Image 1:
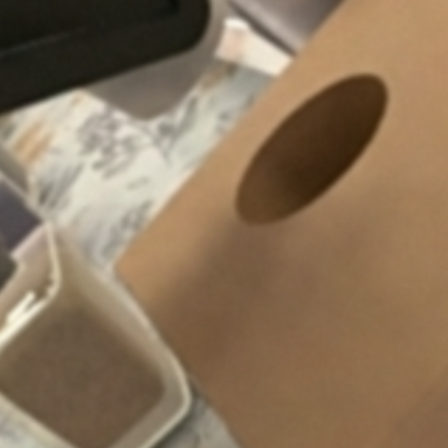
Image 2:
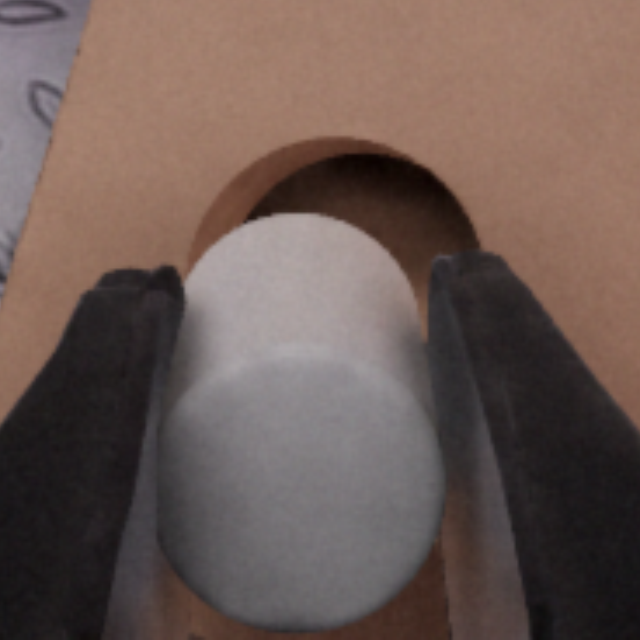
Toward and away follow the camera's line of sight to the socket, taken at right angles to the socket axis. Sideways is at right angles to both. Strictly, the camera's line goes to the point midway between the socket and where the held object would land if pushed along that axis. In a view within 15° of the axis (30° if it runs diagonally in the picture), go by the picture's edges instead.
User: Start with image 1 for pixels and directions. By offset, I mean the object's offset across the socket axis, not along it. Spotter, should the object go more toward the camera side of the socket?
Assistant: No
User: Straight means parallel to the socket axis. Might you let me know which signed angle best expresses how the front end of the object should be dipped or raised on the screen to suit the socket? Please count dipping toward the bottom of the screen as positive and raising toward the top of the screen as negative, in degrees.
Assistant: +10°
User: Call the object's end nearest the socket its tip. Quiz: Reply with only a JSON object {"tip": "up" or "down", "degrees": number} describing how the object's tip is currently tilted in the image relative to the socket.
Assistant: {"tip": "up", "degrees": 10}
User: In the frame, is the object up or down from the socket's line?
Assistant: It's down from the line in the frame.
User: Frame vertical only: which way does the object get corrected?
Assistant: Toward the top
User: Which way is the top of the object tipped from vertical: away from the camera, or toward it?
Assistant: toward
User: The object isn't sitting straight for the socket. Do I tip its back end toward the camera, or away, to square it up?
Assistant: Away
